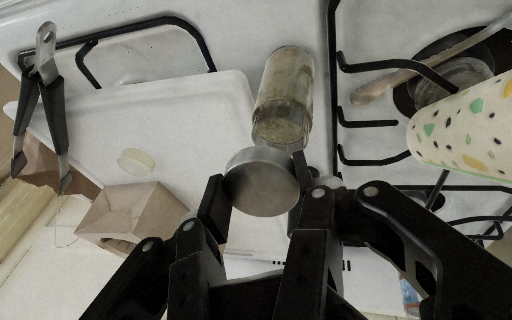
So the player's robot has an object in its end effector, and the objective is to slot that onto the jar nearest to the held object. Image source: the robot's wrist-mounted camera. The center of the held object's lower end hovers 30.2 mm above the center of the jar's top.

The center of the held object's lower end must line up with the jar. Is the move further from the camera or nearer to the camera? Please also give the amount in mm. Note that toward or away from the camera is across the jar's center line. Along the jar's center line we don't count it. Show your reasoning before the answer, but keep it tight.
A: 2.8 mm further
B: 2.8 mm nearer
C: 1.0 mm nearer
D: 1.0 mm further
Leading end at (262, 176), jar at (279, 139)
Gap along the axis ≈ 30.2 mm
Pushed straight on, it lands at (269, 140)
Its miss has a component of 2.9 px further from the camera
Scale that way ≈ 1.02 px/mm
Offset = 2.9 / 1.02 = 2.8 mm
Answer: B
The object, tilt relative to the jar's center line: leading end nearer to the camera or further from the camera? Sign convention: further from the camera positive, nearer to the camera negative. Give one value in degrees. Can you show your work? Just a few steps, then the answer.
If it were straight, the object would be seen about 55° from end-on
It's seen about 41° from end-on
Its back end leans 55 - 41 = 14° nearer to the camera, so its leading end points further from the camera
Answer: +14
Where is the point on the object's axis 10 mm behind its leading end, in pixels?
(260, 187)
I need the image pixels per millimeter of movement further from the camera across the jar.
1.0
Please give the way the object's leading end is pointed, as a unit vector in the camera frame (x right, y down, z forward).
[0.14, -0.60, 0.79]
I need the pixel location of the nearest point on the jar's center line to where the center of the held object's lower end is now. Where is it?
(274, 175)
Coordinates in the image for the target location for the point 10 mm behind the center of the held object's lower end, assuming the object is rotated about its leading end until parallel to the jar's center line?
(260, 190)
